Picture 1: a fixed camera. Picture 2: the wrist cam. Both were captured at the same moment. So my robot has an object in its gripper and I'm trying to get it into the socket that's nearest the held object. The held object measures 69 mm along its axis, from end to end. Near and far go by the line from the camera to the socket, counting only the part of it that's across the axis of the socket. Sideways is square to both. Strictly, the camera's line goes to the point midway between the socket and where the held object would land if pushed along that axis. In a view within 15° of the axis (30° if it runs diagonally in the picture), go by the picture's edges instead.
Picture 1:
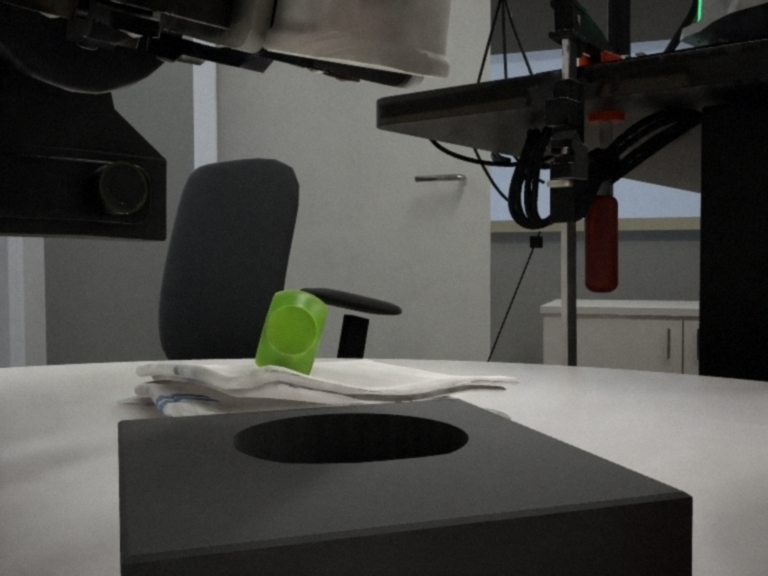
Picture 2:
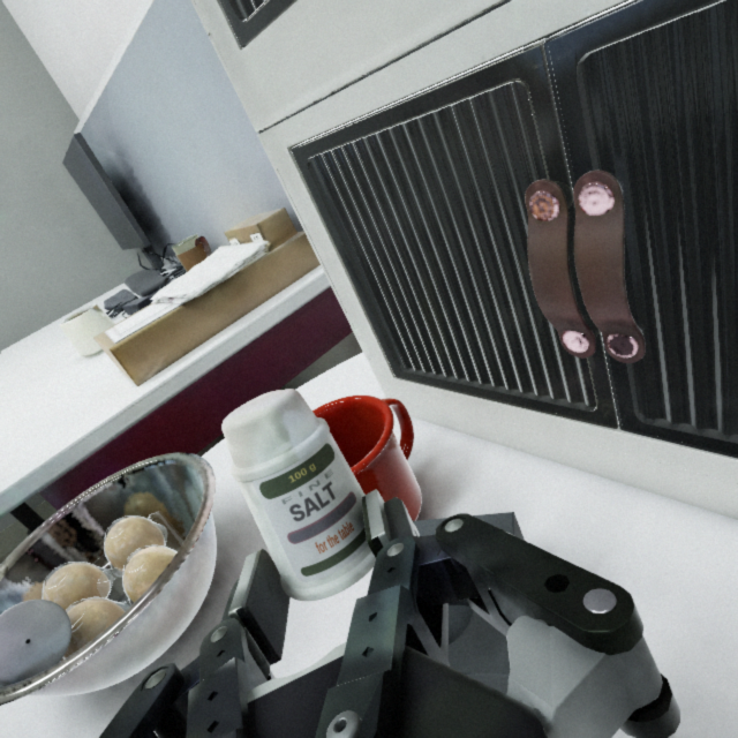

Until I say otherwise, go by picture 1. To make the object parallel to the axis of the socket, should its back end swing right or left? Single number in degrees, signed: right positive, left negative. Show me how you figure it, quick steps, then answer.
Leading end at [348, 65]
10 mm back along its center line: [355, 18]
If it were straight, that would be at [348, 19]
The difference has a component of 7.3 px right
At about 4.52 px/mm, that's 7.3 / 4.52 = 1.6 mm
Its back end leans asin(1.6 / 10) = 9° that way, so its leading end points left
Answer: -9

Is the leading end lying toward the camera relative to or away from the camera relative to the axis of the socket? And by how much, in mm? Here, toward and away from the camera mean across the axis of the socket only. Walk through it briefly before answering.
Picture 1: leading end at [348, 65], socket at [350, 436]
Picture 2: leading end at [336, 557], socket at [429, 604]
Let g be the gap along the axis, d the offset away from picture 1's camera, and s the offset to the right in picture 1
s ≈ 0.1 mm
In picture 1 it looks 81.6 mm out along the axis: 0.98 g + 0.22 d = 81.6
In picture 2 it looks -21.7 mm across the axis (right is positive): -0.78 d - 0.62 s = -21.7
Solving: g = 77.0 mm, d = 27.7 mm
Answer: away, 27.7 mm

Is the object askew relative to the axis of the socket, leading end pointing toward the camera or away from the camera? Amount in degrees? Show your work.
If it were straight, the object would be seen about 103° from end-on
It's seen about 90° from end-on
Its back end leans 103 - 90 = 13° toward the camera, so its leading end points away from the camera
Answer: away, 13 deg
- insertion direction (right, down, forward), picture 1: [0.00, 1.00, 0.04]
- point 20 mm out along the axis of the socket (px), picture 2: [415, 580]
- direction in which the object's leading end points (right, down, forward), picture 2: [0.41, 0.89, 0.21]
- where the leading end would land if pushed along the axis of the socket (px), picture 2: [407, 659]
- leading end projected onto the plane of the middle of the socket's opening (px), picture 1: [350, 408]

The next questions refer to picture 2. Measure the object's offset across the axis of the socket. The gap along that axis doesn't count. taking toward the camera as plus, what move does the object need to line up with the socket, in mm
-15.6 mm
